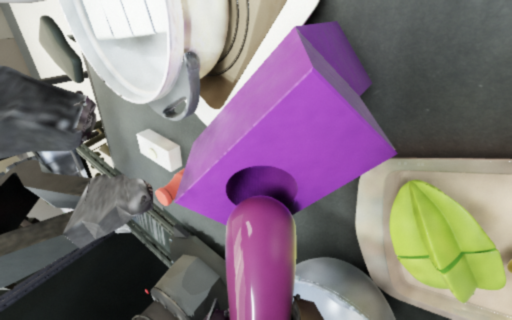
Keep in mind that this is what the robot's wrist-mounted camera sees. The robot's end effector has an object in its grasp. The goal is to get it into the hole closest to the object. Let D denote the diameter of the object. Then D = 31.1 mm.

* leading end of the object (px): (261, 197)
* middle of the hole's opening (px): (261, 191)
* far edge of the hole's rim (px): (261, 212)
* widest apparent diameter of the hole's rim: 72 px
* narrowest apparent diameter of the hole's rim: 46 px
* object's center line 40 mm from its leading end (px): (260, 293)
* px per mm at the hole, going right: 2.1
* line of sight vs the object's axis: 72°
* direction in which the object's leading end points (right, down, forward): [0.01, -0.89, 0.46]
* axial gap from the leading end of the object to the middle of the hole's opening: 2 mm
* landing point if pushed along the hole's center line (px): (260, 193)
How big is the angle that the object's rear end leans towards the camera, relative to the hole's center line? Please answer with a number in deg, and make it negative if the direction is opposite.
-20
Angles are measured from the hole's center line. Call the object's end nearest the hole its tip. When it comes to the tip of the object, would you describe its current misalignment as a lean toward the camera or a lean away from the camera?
Toward
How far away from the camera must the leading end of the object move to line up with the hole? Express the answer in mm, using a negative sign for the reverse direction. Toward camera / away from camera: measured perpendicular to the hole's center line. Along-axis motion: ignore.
-2
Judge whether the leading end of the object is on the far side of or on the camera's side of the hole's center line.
far side
